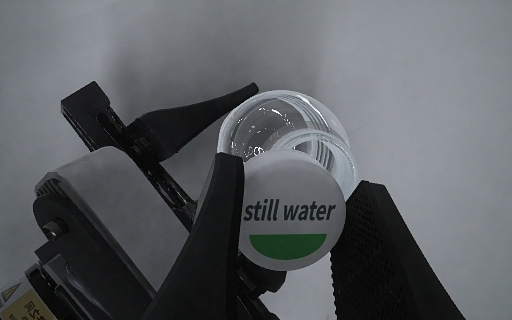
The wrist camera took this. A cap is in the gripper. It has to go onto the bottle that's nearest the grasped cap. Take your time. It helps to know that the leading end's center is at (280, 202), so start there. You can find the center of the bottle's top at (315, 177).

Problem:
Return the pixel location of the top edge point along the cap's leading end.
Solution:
(282, 148)
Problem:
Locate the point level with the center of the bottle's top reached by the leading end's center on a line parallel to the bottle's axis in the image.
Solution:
(278, 200)
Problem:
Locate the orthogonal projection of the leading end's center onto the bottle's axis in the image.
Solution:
(318, 179)
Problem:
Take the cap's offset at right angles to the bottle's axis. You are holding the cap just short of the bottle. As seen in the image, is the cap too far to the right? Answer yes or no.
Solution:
No
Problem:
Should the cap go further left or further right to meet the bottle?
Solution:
right
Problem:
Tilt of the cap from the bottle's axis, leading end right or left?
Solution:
Left
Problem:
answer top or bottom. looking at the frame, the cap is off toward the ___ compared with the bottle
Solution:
bottom
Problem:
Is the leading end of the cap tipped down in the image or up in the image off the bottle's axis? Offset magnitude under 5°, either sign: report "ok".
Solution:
Up
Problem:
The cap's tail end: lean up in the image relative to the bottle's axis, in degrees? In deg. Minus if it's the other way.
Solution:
-9
